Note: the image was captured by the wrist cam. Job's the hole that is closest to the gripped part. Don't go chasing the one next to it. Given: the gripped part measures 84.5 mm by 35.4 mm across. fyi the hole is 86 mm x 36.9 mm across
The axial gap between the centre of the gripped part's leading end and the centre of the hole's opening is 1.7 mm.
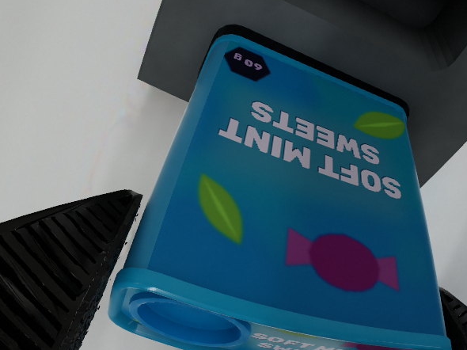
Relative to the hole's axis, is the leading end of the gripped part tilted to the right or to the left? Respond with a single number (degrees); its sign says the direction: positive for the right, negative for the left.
-1

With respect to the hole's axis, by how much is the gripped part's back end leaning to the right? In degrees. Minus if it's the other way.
1

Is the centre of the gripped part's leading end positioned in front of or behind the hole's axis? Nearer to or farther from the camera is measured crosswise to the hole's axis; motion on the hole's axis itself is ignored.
Behind

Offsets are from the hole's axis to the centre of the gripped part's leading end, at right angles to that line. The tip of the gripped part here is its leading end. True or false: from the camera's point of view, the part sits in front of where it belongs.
False

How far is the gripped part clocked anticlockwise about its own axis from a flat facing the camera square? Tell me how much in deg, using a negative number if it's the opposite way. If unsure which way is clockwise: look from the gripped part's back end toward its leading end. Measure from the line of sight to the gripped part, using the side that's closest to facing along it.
-22

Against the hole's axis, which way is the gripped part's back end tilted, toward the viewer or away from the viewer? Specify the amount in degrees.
1 degree toward

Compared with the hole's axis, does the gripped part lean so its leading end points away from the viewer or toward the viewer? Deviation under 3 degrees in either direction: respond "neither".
neither

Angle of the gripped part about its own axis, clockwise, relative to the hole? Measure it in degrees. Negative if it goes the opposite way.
-1

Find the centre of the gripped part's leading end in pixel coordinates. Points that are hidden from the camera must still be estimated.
(302, 104)

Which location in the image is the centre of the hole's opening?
(304, 98)

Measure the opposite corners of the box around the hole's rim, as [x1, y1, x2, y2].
[191, 16, 418, 162]

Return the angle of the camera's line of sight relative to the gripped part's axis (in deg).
38

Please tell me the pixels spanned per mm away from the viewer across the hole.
2.0

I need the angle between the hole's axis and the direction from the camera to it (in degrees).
38

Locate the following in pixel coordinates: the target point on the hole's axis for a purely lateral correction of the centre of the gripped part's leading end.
(304, 101)

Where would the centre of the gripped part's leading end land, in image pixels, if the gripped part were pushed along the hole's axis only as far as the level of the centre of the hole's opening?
(302, 101)
